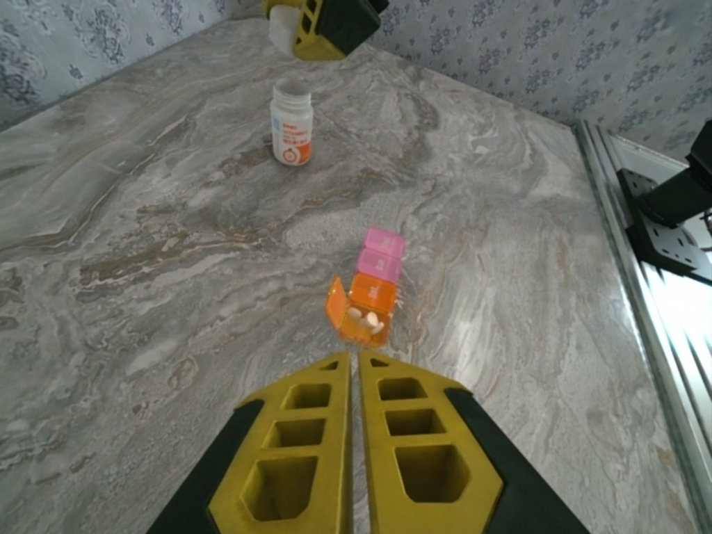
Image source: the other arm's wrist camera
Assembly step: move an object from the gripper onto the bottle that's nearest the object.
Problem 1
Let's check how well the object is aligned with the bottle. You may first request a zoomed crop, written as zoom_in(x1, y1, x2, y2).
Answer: zoom_in(240, 10, 360, 130)
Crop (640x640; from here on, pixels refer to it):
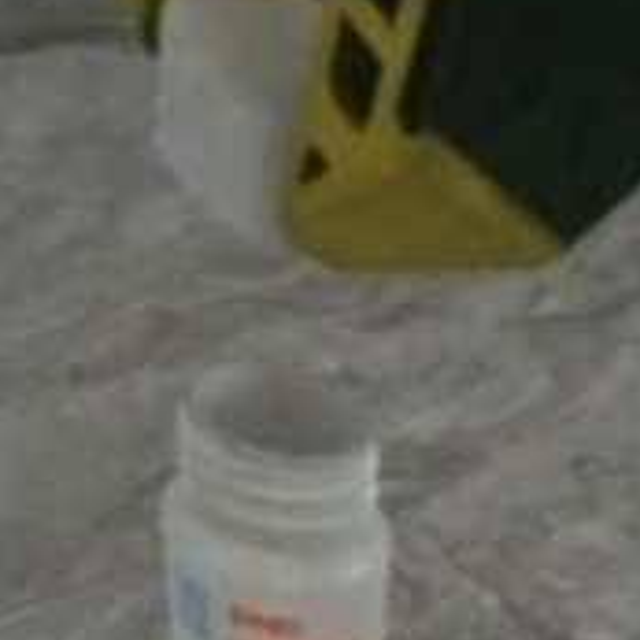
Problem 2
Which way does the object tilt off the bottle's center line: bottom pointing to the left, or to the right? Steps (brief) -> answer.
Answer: Bottom at [285, 174]
10 mm back along its center line: [296, 103]
If it were straight, that would be at [286, 96]
The difference has a component of 10.5 px to the right
At about 6.71 px/mm, that's 10.5 / 6.71 = 1.6 mm
Its rear end leans asin(1.6 / 10) = 9° that way, so its bottom points to the left
Final answer: left
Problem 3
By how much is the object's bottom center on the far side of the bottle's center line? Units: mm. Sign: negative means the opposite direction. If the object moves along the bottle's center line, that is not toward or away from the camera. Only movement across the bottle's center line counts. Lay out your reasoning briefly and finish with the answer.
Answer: Bottom at [285, 174], bottle at [279, 407]
Gap along the axis ≈ 35.0 mm
Pushed straight on, it lands at [282, 406]
Its miss has a component of 2.0 px further from the camera
Scale that way ≈ 2.88 px/mm
Offset = 2.0 / 2.88 = 0.7 mm
Final answer: 0.7
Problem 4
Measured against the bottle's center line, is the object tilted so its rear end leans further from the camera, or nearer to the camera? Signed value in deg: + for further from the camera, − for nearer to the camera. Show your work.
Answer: Bottom at [285, 174]
10 mm back along its center line: [296, 103]
If it were straight, that would be at [286, 96]
The difference has a component of 3.2 px nearer to the camera
At about 2.7 px/mm, that's 3.2 / 2.7 = 1.2 mm
Its rear end leans asin(1.2 / 10) = 7° that way, so its bottom points further from the camera
Final answer: -7
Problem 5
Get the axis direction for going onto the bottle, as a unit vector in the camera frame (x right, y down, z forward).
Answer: [-0.22, 0.49, 0.84]
